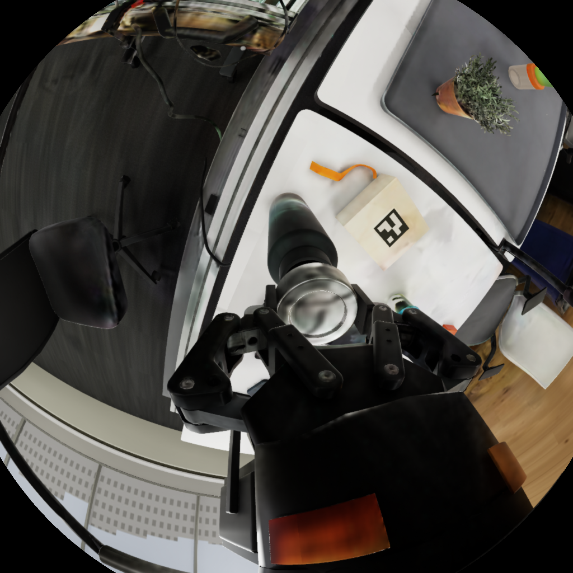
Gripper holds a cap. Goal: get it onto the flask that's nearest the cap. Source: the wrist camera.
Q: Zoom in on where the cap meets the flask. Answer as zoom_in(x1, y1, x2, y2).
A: zoom_in(230, 190, 380, 340)
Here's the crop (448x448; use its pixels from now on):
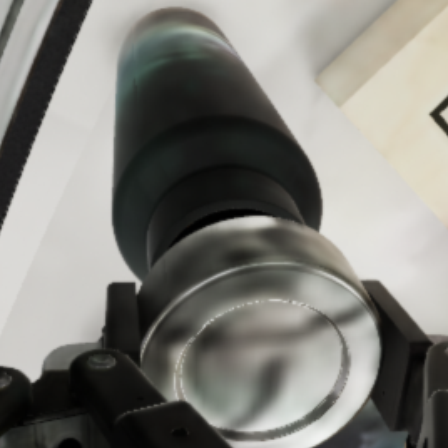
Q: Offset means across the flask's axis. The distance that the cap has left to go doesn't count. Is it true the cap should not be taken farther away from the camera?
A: No
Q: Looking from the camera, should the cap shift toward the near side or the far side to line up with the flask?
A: Far side
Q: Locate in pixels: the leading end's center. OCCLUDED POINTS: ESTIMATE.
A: (247, 321)
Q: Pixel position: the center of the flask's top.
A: (235, 277)
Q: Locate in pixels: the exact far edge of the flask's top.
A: (253, 343)
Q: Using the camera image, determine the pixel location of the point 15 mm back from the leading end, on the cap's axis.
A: (258, 357)
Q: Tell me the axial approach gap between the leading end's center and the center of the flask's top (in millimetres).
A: 28.7
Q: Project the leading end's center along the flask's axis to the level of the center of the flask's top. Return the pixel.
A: (231, 261)
